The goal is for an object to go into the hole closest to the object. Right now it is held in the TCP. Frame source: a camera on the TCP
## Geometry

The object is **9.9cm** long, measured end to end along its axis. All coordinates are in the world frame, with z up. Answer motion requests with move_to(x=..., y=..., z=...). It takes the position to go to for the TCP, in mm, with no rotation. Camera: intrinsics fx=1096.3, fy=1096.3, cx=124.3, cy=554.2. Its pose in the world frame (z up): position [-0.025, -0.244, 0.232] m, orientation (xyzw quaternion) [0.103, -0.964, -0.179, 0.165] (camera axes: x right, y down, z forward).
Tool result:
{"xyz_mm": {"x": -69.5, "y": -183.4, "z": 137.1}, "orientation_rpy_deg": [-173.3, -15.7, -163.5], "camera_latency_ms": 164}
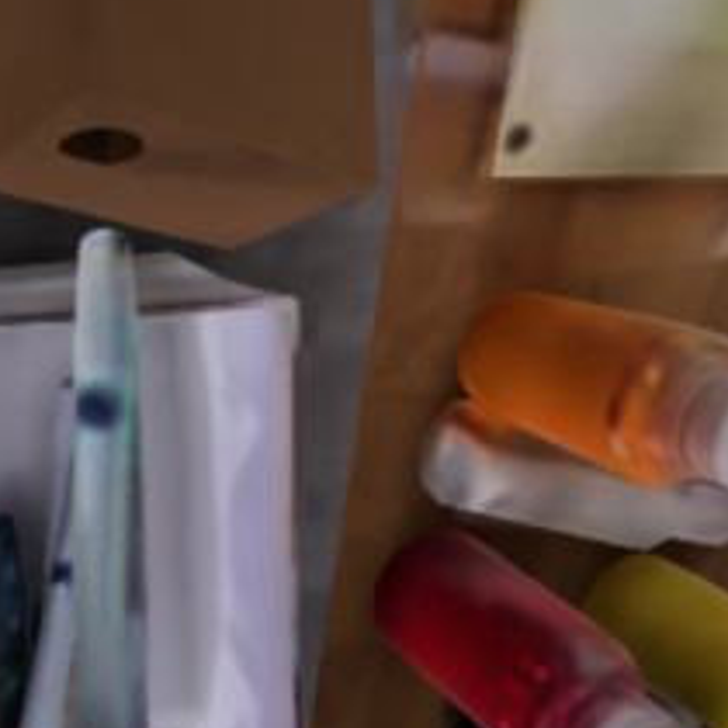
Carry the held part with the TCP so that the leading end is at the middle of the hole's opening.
move_to(x=-67.8, y=-193.9, z=131.6)
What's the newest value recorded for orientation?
[-173.3, -15.7, -163.5]
